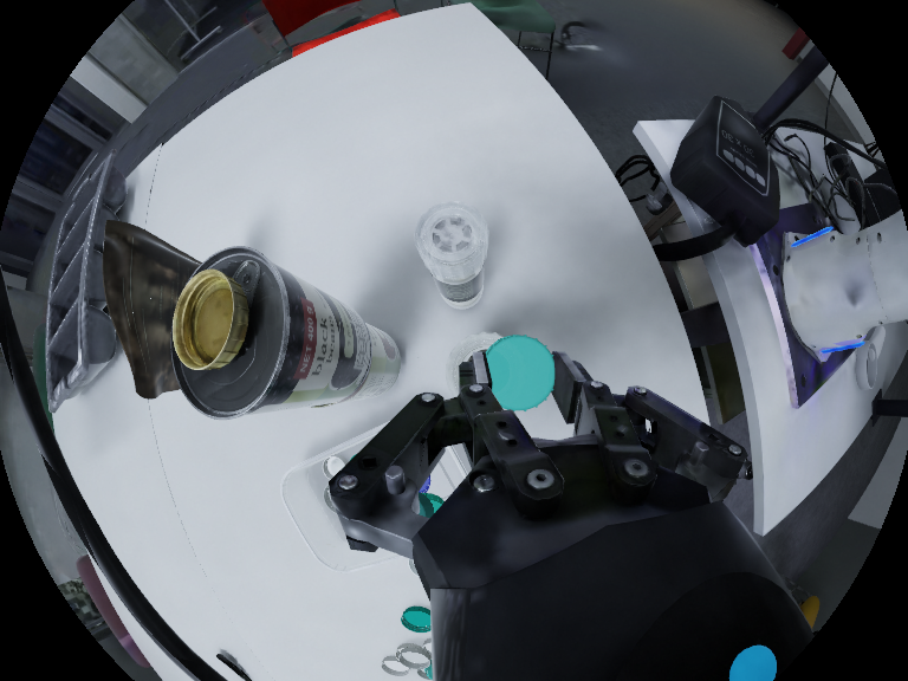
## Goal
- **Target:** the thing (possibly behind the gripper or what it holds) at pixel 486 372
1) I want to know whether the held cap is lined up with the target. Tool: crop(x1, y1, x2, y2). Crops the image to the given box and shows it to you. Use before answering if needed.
crop(400, 260, 640, 500)
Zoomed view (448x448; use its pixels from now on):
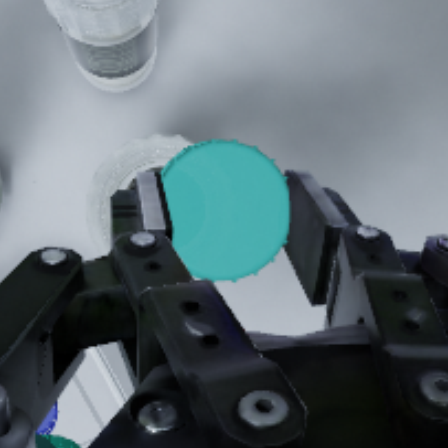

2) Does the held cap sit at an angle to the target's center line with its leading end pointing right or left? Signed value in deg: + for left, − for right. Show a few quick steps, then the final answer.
Leading end at [218, 210]
10 mm back along its center line: [224, 211]
If it were straight, that would be at [222, 210]
The difference has a component of 2.3 px right
At about 3.63 px/mm, that's 2.3 / 3.63 = 0.6 mm
Its back end leans asin(0.6 / 10) = 3° that way, so its leading end points left
So: 3

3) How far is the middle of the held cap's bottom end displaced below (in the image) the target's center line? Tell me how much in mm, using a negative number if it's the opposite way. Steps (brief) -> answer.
Leading end at [218, 210], target at [162, 209]
Gap along the axis ≈ 10.0 mm
Pushed straight on, it lands at [214, 211]
Its miss has a component of 2.0 px down in the image
Scale that way ≈ 3.29 px/mm
Offset = 2.0 / 3.29 = 0.6 mm
So: 0.6
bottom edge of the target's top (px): [162, 287]
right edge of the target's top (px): [239, 208]
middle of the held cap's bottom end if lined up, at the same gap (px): [162, 209]
